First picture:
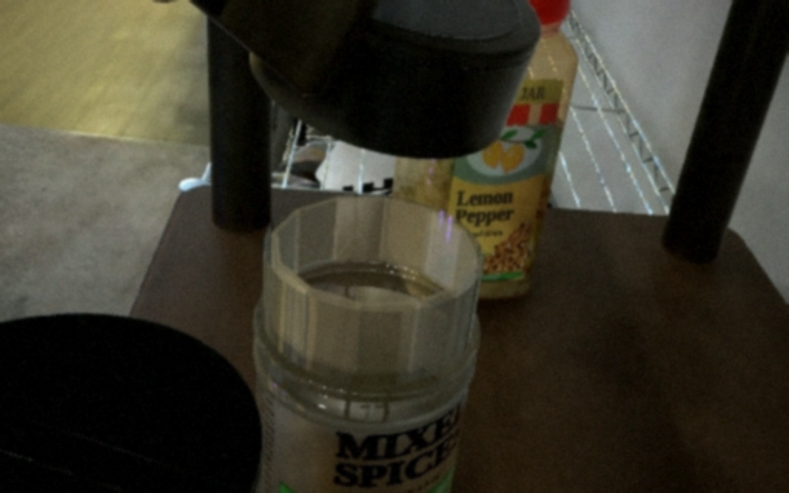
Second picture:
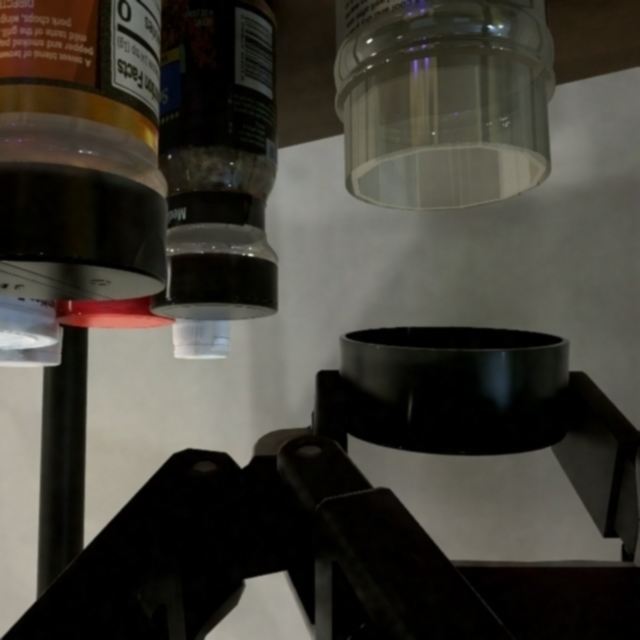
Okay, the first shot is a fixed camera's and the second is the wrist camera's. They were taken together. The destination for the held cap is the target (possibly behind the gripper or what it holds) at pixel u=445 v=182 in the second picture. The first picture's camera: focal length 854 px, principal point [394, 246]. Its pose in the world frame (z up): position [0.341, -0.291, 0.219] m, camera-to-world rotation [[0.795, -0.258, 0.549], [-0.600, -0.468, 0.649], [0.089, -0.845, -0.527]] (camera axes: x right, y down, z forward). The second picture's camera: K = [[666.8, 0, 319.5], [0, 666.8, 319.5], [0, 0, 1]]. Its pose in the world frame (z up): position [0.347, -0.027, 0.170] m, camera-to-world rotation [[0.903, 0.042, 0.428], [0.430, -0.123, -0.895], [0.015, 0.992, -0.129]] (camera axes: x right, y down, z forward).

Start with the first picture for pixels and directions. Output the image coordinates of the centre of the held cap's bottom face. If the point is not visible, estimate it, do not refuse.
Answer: [380, 83]
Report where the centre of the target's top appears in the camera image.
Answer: [374, 245]
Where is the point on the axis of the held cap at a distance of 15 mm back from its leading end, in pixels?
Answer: [400, 17]
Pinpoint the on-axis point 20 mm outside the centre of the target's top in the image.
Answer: [381, 168]
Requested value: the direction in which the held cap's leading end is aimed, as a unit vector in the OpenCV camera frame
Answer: [-0.27, 0.76, 0.60]
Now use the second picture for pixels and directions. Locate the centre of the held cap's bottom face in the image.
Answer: [450, 336]
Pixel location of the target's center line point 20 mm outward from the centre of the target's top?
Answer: [448, 259]
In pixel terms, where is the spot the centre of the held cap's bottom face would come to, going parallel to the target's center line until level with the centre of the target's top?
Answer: [444, 179]
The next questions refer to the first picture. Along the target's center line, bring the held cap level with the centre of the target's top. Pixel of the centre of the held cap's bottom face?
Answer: [366, 244]
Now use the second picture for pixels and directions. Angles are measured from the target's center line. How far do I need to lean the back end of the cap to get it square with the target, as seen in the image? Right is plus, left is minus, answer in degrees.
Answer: 3°
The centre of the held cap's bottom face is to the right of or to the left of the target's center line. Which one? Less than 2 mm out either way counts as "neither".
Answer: neither
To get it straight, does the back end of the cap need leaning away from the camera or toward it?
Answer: Toward the camera
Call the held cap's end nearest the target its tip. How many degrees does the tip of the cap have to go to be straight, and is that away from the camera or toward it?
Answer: 12°, away from the camera
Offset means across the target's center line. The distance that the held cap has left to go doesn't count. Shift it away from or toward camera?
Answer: Away
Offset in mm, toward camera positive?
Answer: 2 mm
